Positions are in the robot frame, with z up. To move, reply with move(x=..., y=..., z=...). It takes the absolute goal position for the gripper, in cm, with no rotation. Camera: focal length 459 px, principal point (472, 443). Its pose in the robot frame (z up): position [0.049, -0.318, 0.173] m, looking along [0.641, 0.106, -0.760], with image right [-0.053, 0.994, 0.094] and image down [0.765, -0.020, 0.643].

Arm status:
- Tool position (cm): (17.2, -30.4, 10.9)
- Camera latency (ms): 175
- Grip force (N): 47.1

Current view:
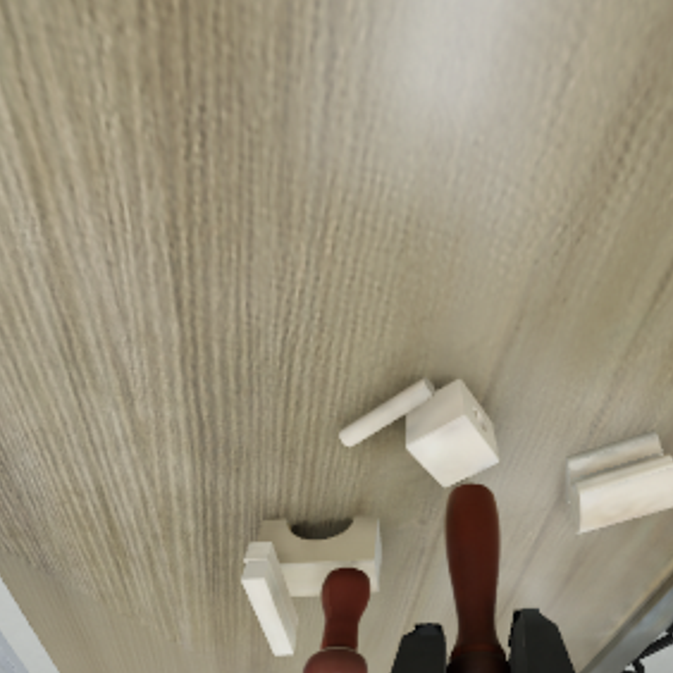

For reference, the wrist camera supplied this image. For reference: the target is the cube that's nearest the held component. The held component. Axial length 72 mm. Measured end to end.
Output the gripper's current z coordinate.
10.9
